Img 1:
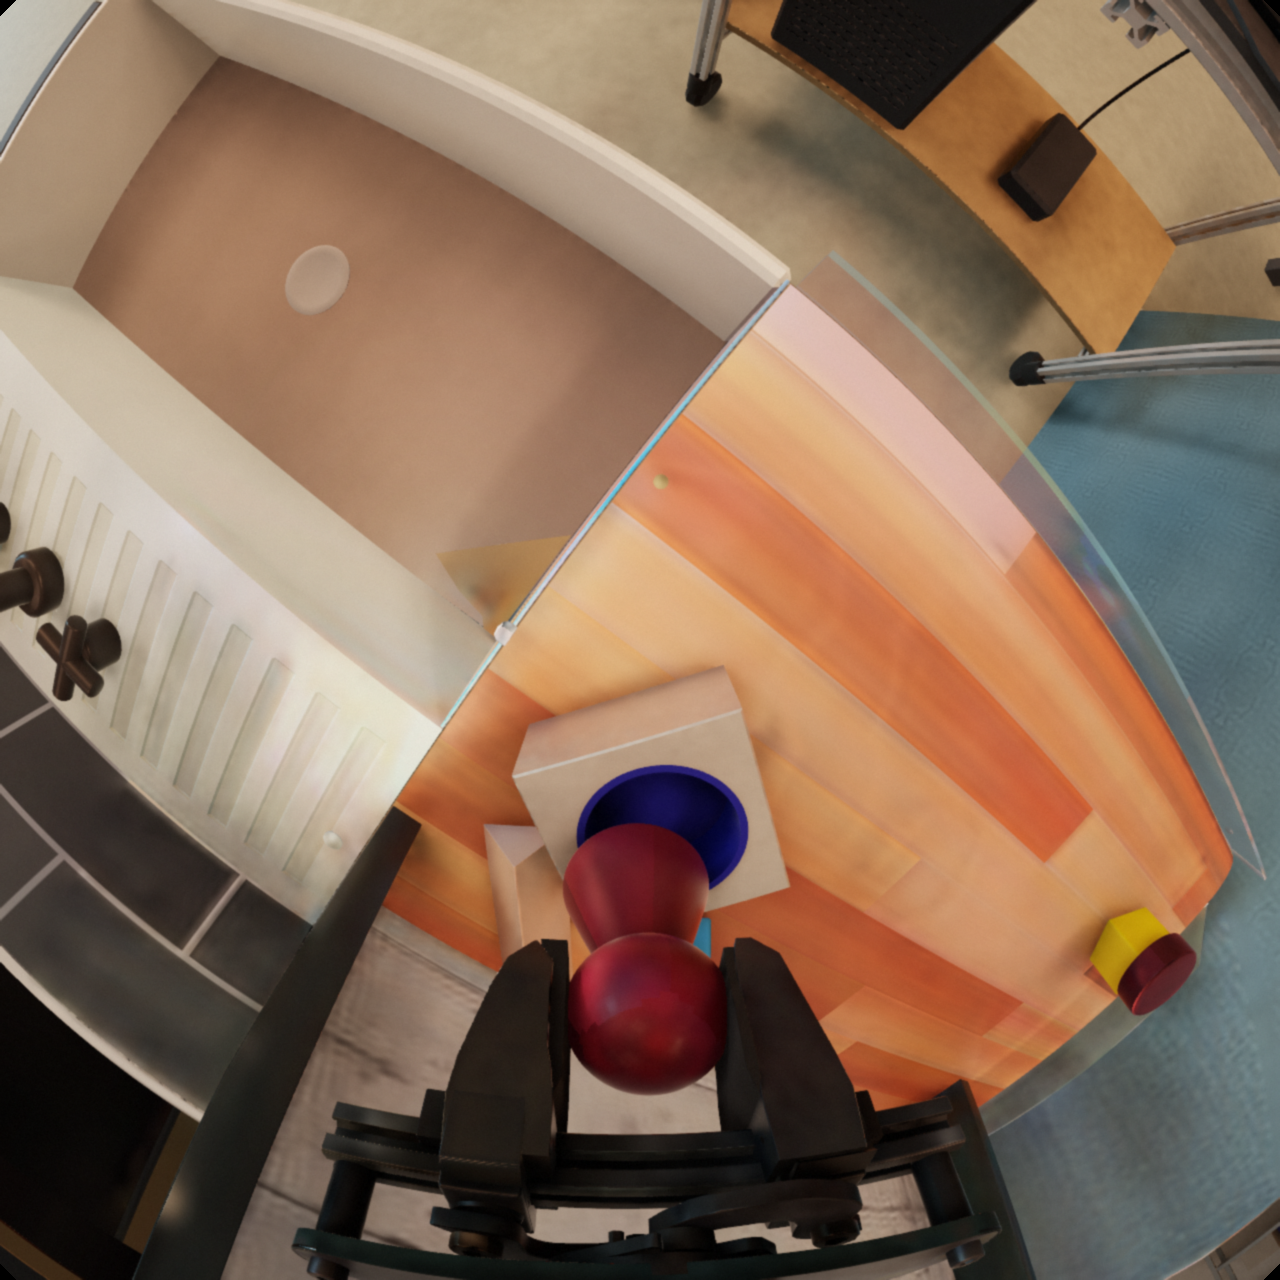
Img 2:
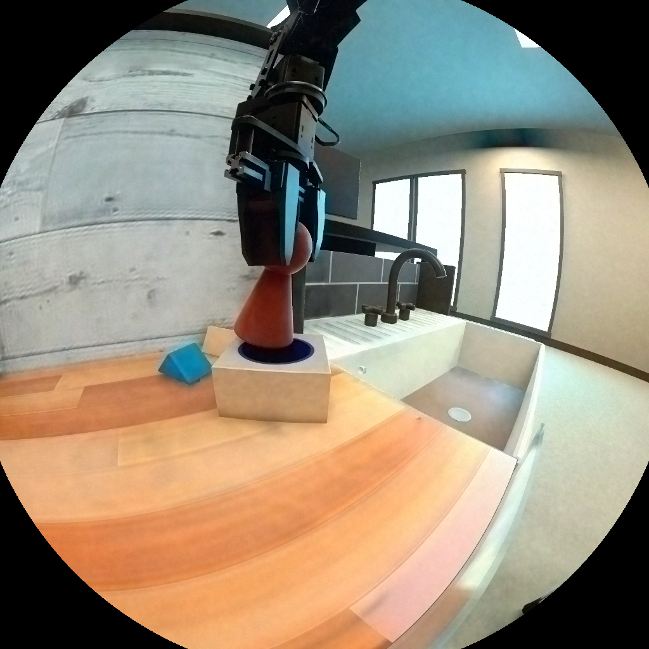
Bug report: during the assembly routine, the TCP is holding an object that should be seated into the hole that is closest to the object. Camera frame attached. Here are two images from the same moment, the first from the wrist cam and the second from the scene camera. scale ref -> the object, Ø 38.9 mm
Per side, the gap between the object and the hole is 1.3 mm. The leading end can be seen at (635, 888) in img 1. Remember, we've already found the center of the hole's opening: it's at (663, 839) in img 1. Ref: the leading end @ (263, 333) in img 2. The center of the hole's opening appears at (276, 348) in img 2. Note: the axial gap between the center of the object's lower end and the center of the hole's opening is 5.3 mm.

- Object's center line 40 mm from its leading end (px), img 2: (277, 272)
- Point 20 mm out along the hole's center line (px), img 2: (276, 315)
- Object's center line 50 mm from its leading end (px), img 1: (644, 996)
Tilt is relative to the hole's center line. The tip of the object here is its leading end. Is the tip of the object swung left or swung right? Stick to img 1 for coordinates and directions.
It's swung left.
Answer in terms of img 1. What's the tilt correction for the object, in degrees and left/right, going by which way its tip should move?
2° right
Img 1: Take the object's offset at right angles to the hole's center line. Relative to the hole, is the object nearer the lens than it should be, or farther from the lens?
Farther
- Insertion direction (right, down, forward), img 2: [-0.06, 0.96, 0.27]
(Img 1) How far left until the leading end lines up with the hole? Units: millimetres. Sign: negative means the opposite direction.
-7.9
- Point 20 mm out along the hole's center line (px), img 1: (667, 887)
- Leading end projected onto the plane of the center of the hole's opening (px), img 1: (635, 875)
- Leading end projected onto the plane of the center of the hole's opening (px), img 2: (263, 341)
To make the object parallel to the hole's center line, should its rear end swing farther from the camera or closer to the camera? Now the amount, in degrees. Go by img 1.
Farther, 14°
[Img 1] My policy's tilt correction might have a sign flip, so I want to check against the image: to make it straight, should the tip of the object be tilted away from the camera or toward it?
The tip should be tilted toward the camera.
